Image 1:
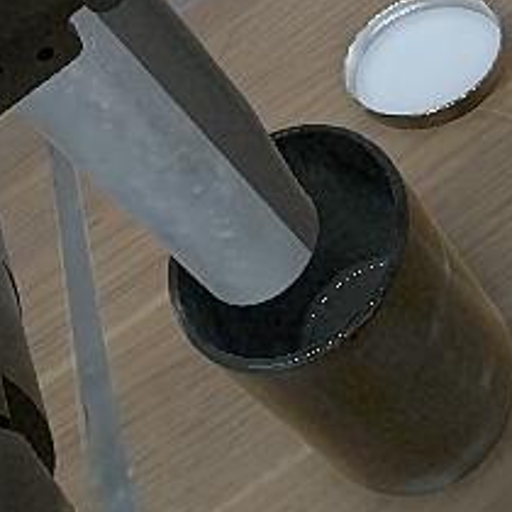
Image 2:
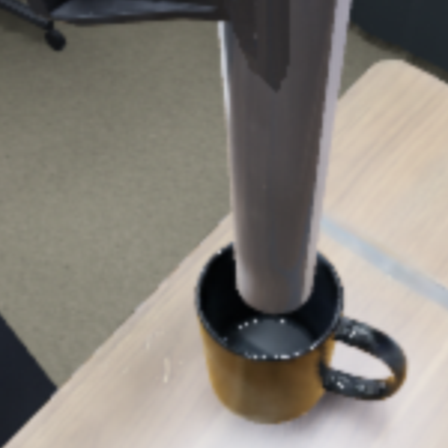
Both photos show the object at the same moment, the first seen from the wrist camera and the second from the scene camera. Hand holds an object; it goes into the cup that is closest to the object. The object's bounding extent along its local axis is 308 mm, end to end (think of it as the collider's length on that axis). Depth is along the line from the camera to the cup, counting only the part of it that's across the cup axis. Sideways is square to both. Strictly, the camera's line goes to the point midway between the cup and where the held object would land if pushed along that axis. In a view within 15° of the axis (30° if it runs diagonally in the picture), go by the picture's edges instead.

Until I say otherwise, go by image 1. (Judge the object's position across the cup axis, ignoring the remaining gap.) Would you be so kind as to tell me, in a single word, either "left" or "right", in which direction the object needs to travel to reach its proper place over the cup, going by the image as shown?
right
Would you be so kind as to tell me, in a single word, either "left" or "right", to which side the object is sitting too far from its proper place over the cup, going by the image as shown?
left
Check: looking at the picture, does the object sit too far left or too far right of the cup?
Too far left
